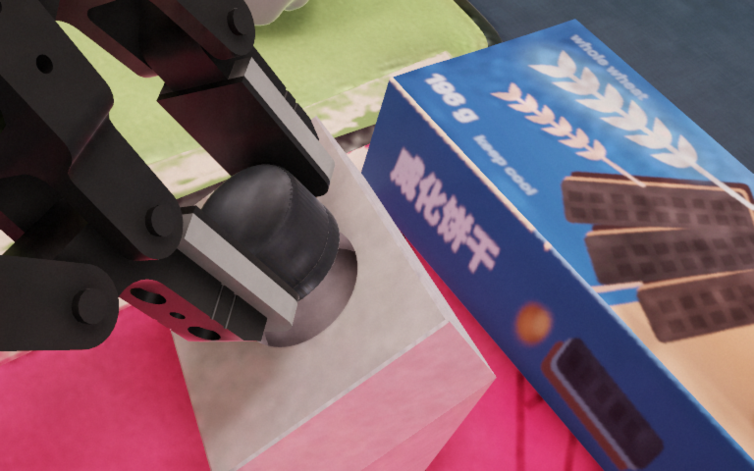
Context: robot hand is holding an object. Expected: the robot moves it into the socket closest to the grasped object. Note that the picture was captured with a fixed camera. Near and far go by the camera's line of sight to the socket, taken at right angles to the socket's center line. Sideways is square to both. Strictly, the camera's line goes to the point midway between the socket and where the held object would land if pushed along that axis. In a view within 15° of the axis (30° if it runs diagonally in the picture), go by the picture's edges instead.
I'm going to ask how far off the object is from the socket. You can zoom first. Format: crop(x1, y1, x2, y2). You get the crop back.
crop(170, 190, 390, 410)
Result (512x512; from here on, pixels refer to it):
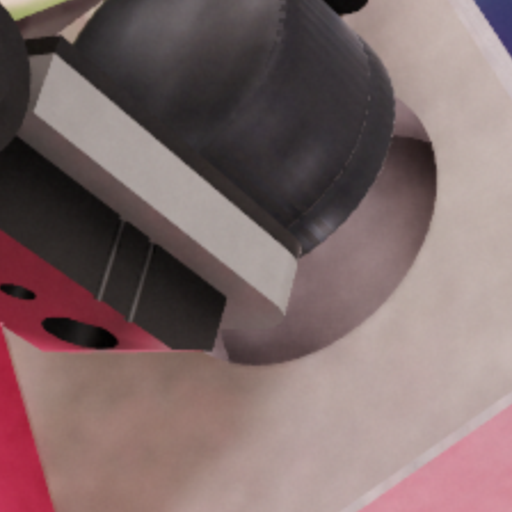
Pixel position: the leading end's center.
(275, 155)
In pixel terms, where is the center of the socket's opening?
(294, 218)
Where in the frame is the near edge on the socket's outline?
(384, 303)
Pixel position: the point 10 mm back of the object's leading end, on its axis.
(214, 103)
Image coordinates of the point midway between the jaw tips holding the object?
(219, 99)
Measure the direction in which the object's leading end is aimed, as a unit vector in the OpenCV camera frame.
[0.48, 0.51, 0.71]
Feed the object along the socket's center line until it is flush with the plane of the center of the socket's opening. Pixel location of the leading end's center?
(316, 195)
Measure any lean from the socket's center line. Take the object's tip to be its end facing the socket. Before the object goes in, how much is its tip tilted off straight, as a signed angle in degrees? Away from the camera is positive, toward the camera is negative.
-3°
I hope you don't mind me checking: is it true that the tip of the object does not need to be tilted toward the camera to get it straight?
Yes
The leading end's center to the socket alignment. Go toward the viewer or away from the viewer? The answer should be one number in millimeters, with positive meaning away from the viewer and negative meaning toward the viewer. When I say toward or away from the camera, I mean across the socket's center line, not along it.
0.0
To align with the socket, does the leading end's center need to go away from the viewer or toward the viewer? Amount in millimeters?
0.0 mm
